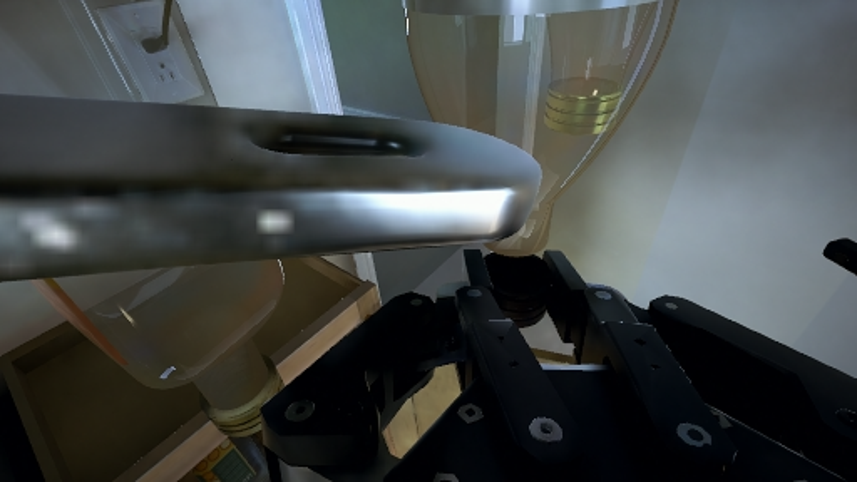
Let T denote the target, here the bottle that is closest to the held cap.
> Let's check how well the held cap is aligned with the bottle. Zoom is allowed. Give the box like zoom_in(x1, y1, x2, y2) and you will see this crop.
zoom_in(420, 170, 590, 340)
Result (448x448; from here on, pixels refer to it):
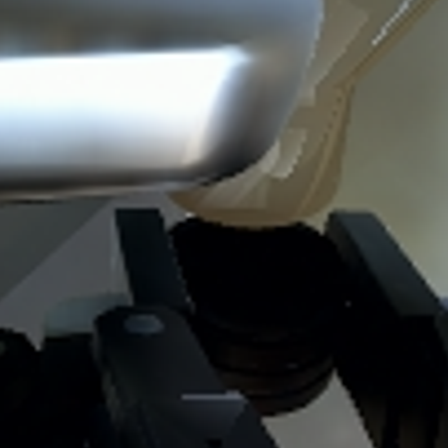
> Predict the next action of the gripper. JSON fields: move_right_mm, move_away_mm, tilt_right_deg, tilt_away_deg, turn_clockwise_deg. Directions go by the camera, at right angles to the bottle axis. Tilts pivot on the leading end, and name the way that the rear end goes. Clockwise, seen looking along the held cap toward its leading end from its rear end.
{"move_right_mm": -2.0, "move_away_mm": -0.3, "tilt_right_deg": 3, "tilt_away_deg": 2, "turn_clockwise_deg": 0}
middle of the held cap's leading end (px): (253, 265)
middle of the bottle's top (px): (247, 171)
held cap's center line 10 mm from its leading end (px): (245, 314)
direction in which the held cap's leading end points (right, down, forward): [0.00, -0.81, -0.59]
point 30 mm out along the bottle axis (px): (234, 323)
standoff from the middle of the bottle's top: 17.9 mm
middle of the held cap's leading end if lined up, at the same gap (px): (239, 266)
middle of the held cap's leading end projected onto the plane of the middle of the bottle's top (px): (261, 171)
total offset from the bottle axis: 2.1 mm
